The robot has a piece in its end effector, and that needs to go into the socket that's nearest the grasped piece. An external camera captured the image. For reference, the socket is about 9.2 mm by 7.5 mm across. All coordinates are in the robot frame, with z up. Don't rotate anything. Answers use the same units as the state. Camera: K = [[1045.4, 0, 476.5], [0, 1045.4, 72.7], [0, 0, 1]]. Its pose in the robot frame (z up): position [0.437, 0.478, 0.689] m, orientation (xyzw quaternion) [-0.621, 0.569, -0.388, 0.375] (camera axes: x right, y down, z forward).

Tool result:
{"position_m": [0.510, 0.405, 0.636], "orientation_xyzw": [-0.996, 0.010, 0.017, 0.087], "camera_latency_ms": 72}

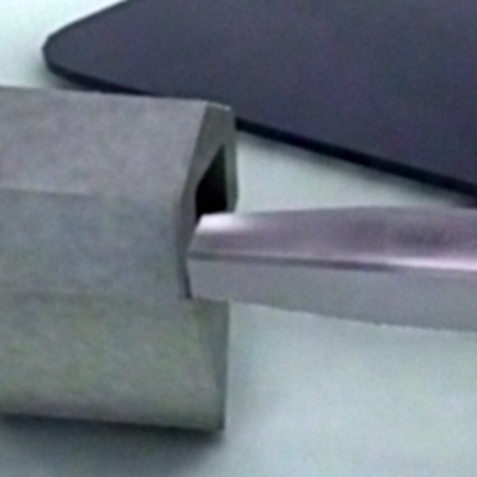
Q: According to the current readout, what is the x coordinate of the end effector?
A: 0.510

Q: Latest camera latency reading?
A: 72 ms

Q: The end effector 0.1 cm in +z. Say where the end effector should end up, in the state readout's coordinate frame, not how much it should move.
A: [0.510, 0.405, 0.637]
